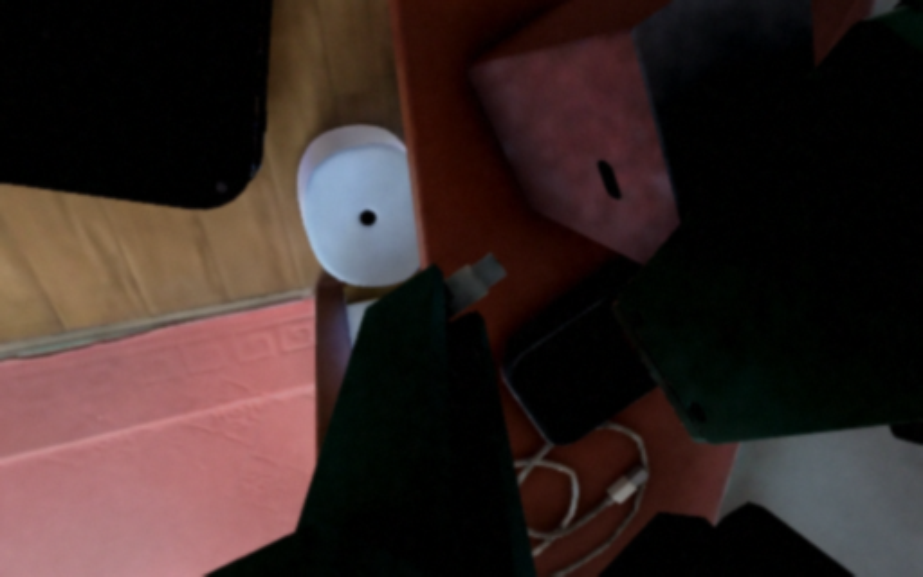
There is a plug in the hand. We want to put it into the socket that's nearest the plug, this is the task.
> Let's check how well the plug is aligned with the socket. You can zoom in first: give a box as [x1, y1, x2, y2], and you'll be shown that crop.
[420, 70, 680, 330]
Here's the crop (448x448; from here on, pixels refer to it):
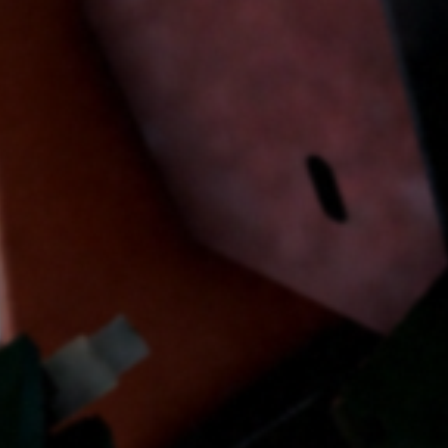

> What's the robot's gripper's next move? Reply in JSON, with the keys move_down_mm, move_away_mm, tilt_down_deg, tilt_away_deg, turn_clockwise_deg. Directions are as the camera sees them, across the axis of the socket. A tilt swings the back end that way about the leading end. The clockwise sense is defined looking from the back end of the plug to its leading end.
{"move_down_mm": -1.7, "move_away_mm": -4.5, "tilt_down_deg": -1, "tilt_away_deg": -13, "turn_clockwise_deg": 0}

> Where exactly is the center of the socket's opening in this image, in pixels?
(326, 189)

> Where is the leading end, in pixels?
(137, 333)

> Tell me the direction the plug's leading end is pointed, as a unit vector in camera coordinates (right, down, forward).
[0.80, -0.56, -0.19]

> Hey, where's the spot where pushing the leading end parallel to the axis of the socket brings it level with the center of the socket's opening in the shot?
(321, 206)
